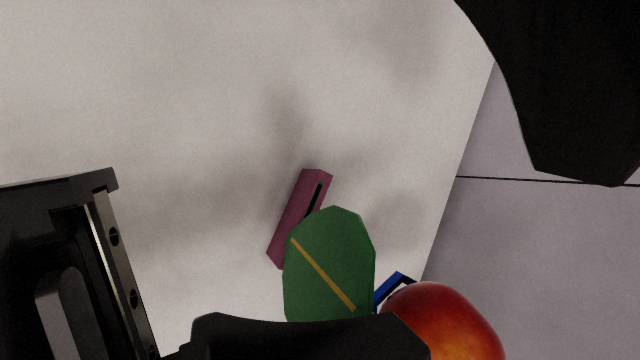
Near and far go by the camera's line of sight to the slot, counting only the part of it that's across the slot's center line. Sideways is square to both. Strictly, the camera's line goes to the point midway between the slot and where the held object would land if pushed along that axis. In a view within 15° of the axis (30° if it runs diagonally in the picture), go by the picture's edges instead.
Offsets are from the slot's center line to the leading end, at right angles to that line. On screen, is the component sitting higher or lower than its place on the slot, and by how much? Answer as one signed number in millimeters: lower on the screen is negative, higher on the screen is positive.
-22.3 mm

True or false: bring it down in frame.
False

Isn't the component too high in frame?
No

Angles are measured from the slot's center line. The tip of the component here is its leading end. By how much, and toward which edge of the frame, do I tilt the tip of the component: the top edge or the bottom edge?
5° toward the bottom edge

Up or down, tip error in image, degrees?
Up 5°

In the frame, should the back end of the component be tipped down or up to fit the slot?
up

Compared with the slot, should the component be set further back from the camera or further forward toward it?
Further back

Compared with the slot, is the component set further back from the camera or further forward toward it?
Further forward

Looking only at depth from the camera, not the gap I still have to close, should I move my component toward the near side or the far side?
Toward the far side.
